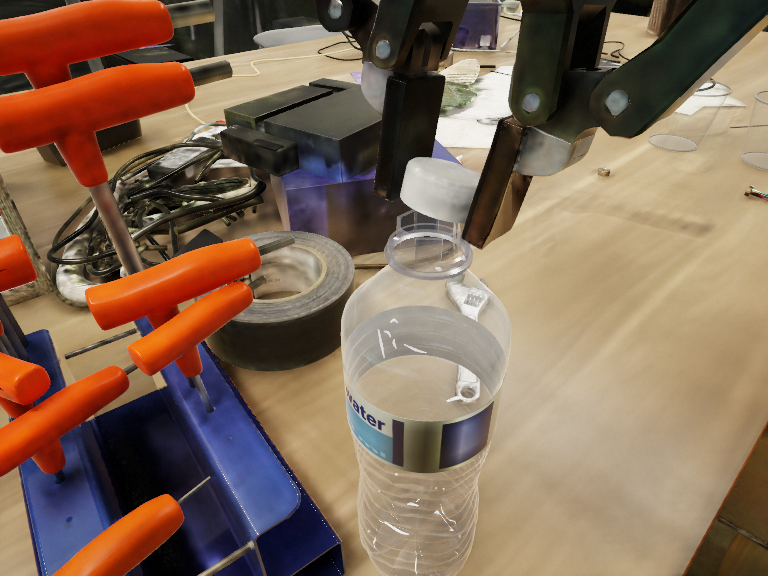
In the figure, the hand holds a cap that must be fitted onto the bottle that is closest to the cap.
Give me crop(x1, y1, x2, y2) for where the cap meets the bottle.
crop(370, 120, 520, 270)
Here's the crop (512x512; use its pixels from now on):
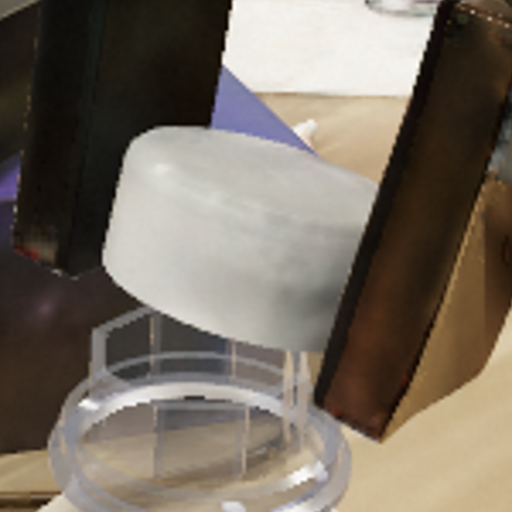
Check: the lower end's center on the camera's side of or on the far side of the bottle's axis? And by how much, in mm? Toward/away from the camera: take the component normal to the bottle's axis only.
1.0 mm to the far side
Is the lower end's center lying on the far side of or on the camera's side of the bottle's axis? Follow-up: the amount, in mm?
1.0 mm to the far side
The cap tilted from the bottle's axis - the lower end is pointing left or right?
left
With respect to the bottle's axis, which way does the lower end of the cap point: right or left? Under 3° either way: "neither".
left
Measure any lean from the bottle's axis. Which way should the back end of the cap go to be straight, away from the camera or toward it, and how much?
Toward the camera, 9 degrees.
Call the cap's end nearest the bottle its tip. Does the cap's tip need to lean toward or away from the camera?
It needs to lean away from the camera.
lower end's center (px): (240, 290)
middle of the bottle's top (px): (199, 353)
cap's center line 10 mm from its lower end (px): (272, 188)
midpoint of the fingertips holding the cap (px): (237, 321)
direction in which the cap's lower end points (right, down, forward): [-0.24, 0.85, 0.48]
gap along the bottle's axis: 6.3 mm
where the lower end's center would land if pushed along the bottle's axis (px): (235, 350)
